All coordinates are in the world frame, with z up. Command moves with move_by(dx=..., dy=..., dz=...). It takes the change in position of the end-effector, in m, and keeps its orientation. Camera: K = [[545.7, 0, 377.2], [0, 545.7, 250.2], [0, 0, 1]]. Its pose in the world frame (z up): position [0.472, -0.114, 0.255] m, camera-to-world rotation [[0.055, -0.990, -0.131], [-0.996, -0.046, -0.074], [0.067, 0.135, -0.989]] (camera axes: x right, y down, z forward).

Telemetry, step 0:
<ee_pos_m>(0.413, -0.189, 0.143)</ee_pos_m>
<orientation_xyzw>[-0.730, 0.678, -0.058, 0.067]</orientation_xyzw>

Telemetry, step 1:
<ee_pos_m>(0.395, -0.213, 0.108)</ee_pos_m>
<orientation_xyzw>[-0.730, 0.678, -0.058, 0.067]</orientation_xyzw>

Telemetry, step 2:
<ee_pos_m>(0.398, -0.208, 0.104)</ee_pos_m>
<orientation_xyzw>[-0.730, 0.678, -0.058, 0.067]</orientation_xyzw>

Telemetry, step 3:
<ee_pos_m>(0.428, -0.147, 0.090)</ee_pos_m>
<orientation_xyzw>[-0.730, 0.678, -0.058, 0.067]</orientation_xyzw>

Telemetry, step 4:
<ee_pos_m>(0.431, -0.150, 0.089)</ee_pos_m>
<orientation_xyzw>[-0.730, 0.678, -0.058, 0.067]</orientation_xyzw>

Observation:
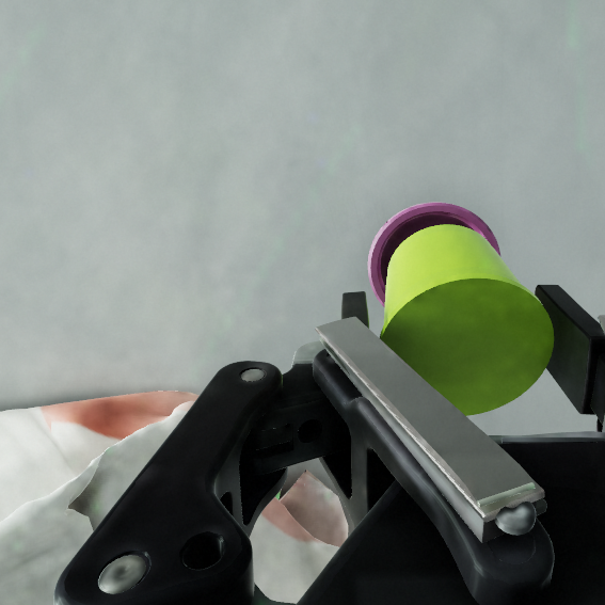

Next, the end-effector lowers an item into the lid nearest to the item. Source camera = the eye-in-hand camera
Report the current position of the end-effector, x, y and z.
(0.431, -0.150, 0.089)

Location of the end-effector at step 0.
(0.413, -0.189, 0.143)

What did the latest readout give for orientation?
[-0.730, 0.678, -0.058, 0.067]

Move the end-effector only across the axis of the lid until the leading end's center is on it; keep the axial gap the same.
move_by(dx=-0.002, dy=-0.001, dz=0.000)
